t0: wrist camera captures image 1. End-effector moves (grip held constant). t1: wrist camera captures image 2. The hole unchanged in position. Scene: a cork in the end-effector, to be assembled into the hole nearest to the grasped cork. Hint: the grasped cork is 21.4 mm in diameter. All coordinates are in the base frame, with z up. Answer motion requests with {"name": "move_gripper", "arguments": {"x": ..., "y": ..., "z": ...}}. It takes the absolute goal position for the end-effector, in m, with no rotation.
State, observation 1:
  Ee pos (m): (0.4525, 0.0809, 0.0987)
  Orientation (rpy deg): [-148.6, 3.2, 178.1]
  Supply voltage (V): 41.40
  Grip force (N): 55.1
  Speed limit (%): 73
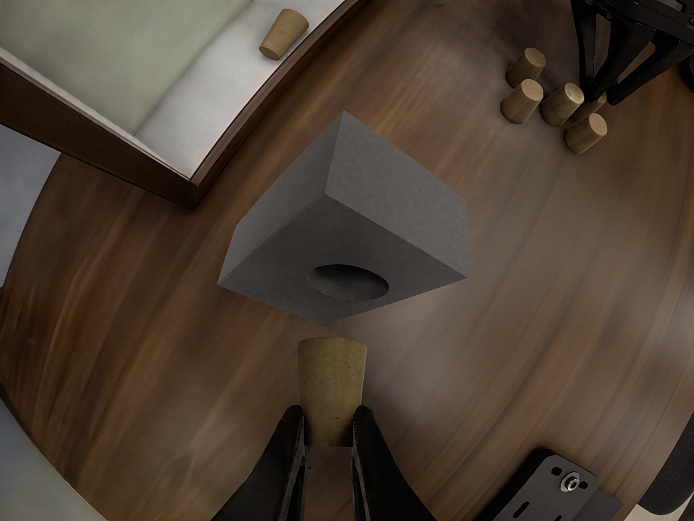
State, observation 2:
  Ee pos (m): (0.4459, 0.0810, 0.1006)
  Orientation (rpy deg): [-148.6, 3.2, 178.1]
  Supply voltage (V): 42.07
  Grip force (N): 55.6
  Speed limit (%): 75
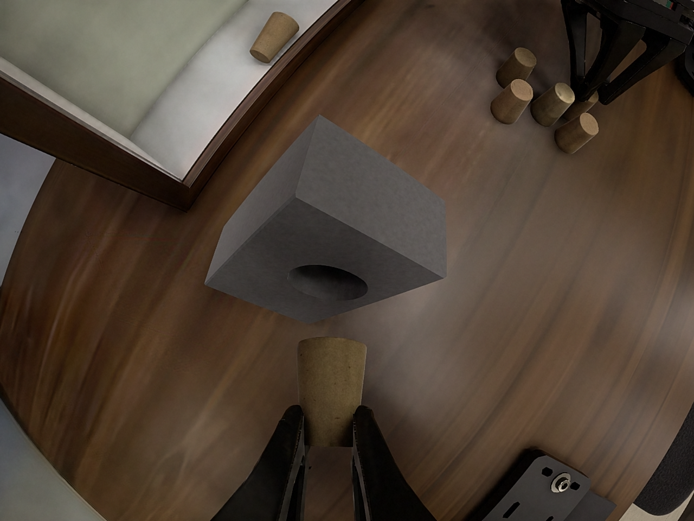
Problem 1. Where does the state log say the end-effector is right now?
(0.4459, 0.0810, 0.1006)
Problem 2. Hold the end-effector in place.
{"name": "move_gripper", "arguments": {"x": 0.4459, "y": 0.0810, "z": 0.1006}}
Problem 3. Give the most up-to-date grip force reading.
55.6 N
